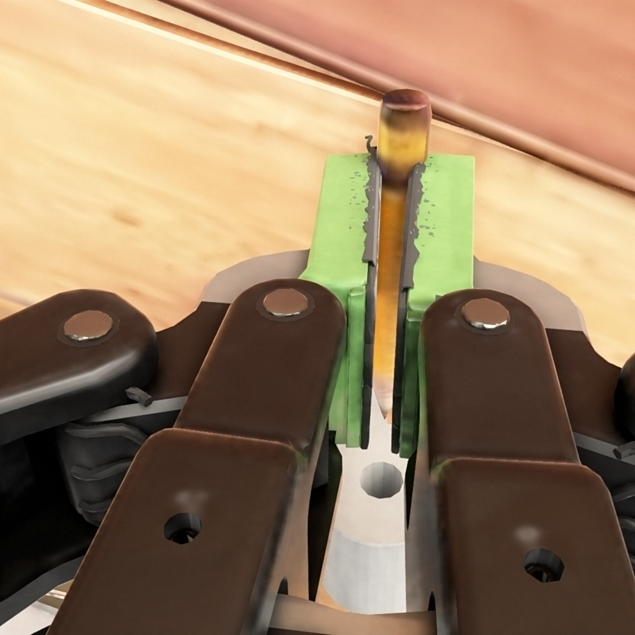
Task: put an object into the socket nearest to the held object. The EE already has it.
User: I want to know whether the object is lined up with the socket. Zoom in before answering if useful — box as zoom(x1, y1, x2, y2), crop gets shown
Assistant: zoom(250, 290, 520, 560)
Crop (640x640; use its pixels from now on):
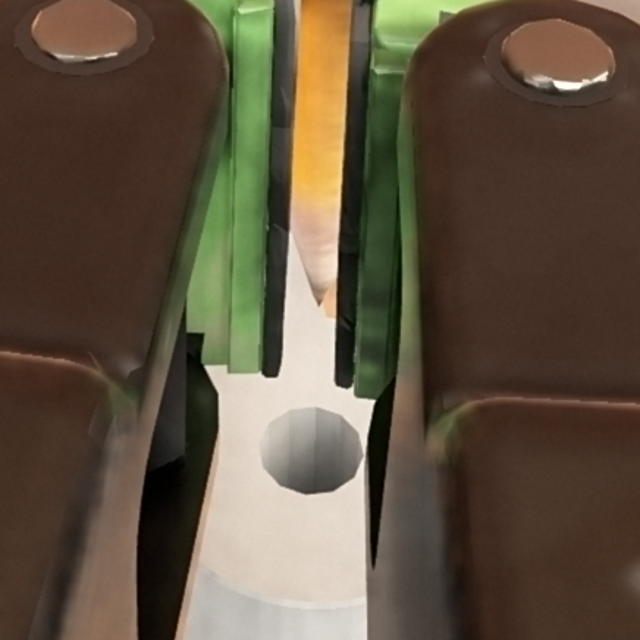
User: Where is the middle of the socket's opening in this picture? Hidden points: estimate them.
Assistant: (311, 449)
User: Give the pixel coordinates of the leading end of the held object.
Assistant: (318, 307)
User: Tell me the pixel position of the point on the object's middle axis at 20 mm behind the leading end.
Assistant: (329, 137)
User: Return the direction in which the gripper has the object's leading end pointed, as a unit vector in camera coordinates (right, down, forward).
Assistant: [0.02, 0.73, 0.69]
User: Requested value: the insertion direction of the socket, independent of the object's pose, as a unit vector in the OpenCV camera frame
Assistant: [0.04, 0.71, 0.70]
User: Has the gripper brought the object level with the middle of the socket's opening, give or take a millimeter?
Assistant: no
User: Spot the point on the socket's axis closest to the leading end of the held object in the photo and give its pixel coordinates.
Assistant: (313, 381)
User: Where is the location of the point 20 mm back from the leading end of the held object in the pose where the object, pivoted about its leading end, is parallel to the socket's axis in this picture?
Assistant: (325, 141)
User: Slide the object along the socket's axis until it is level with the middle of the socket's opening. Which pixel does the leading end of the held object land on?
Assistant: (316, 376)
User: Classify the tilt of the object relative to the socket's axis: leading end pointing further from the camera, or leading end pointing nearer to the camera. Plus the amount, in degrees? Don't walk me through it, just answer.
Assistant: nearer, 1 degree
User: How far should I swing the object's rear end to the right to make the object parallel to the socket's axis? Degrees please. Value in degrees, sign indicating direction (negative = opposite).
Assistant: -1
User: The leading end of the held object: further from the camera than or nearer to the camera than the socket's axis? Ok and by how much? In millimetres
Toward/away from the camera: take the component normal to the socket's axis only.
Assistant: further, 7.4 mm
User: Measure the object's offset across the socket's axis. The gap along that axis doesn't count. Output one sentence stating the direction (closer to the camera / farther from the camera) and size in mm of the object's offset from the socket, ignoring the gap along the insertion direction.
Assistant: The object is 7.4 mm farther from the camera.
